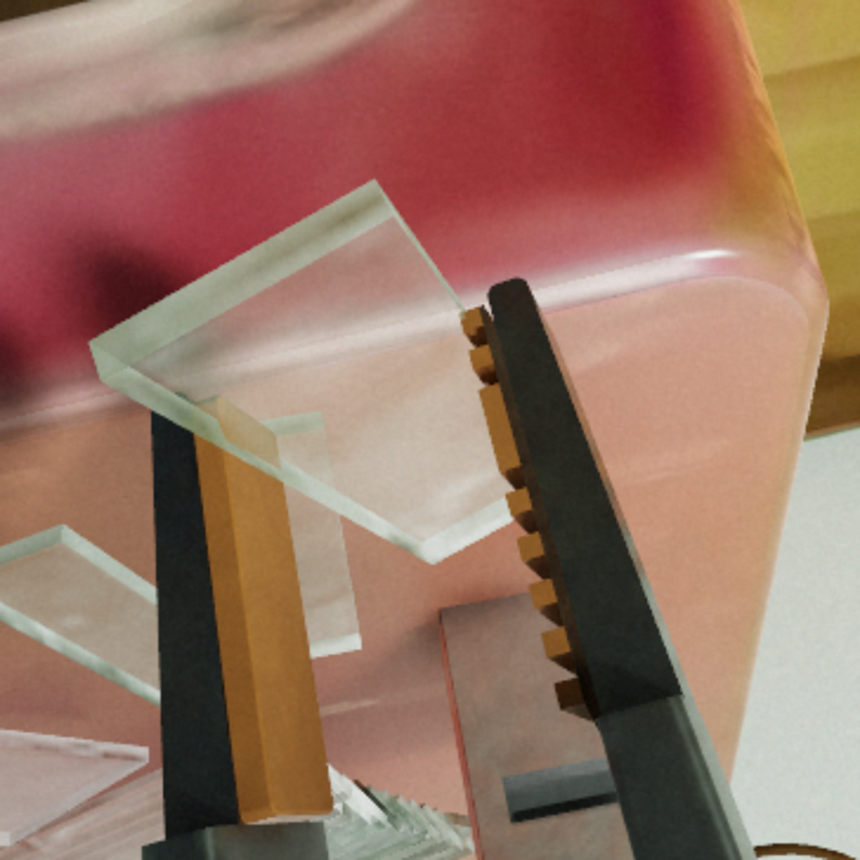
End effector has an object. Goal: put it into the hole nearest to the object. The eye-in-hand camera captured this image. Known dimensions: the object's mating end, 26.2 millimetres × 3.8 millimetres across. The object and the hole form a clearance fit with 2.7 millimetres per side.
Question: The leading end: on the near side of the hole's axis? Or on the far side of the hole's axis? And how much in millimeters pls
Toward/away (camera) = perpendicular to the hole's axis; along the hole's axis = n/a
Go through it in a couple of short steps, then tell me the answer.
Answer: Leading end at (501, 512), hole at (579, 785)
Gap along the axis ≈ 96.0 mm
Pushed straight in, it lands at (497, 733)
Its miss has a component of 38.8 px to the far side
Scale that way ≈ 4.84 px/mm
Offset = 38.8 / 4.84 = 8.0 mm
=> far side, 8.0 mm
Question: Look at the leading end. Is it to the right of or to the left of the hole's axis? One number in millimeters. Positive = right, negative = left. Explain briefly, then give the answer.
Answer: Leading end at (501, 512), hole at (579, 785)
Gap along the axis ≈ 96.0 mm
Pushed straight in, it lands at (497, 733)
Its miss has a component of 87.7 px left
Scale that way ≈ 4.71 px/mm
Offset = 87.7 / 4.71 = 18.6 mm
=> -18.6
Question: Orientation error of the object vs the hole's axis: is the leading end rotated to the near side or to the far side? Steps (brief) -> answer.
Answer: Leading end at (501, 512)
50 mm back along its center line: (401, 427)
If it were straight, that would be at (506, 301)
The difference has a component of 117.5 px to the near side
At about 7.04 px/mm, that's 117.5 / 7.04 = 16.7 mm
Its rear end leans asin(16.7 / 50) = 20° that way, so its leading end points to the far side
=> far side
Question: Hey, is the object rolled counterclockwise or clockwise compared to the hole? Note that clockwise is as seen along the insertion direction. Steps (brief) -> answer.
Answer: Across its leading end, its midline runs from (427, 553) to (576, 471)
Matched to the hole, that would run from (421, 535) to (583, 489)
So it's rolled about 13° counterclockwise
=> counterclockwise
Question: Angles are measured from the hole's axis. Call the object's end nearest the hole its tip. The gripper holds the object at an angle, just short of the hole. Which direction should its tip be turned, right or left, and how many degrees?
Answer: Left, 11 degrees
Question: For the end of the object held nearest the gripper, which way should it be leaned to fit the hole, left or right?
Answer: right
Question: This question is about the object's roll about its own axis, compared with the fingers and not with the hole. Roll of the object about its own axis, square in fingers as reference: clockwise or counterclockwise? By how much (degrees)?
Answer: counterclockwise, 12°
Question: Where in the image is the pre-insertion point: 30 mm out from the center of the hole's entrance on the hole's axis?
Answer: (589, 736)
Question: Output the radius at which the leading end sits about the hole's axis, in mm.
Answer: 20.3 mm
